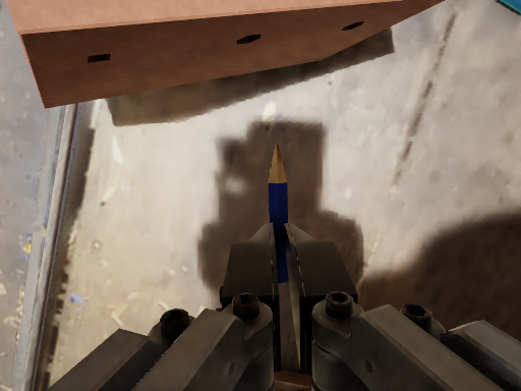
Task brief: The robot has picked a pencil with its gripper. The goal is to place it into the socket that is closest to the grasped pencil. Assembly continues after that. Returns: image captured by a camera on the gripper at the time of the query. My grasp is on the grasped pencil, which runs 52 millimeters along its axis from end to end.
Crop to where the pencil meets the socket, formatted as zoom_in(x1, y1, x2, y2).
zoom_in(130, 0, 420, 290)
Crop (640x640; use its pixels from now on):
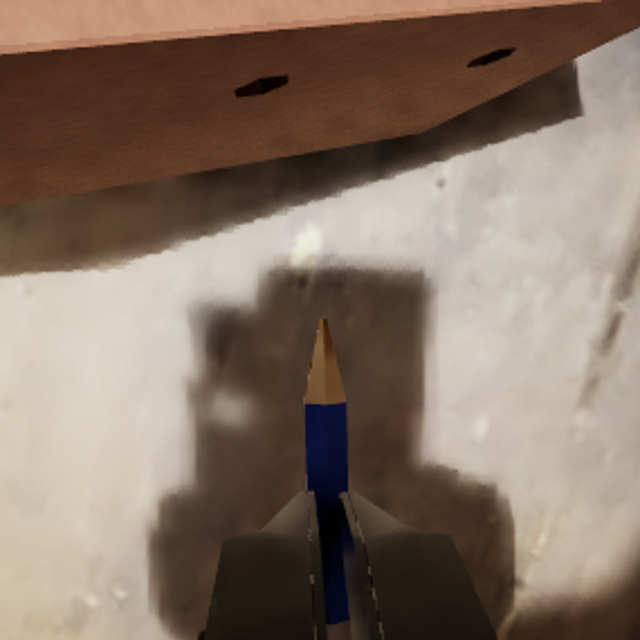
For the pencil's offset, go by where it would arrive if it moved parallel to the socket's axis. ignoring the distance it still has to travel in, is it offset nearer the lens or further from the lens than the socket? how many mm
further from the lens, 10 mm
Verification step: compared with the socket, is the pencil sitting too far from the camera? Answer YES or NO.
YES
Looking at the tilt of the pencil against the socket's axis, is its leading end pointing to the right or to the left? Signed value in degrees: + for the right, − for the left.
13
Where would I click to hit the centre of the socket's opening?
[261, 86]
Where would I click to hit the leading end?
[323, 318]
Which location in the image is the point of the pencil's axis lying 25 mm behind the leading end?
[326, 467]
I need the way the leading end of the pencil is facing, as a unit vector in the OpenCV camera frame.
[-0.03, -0.98, -0.21]
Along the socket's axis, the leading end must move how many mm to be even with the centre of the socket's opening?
35 mm
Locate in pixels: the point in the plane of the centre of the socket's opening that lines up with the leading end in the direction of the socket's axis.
[268, 101]
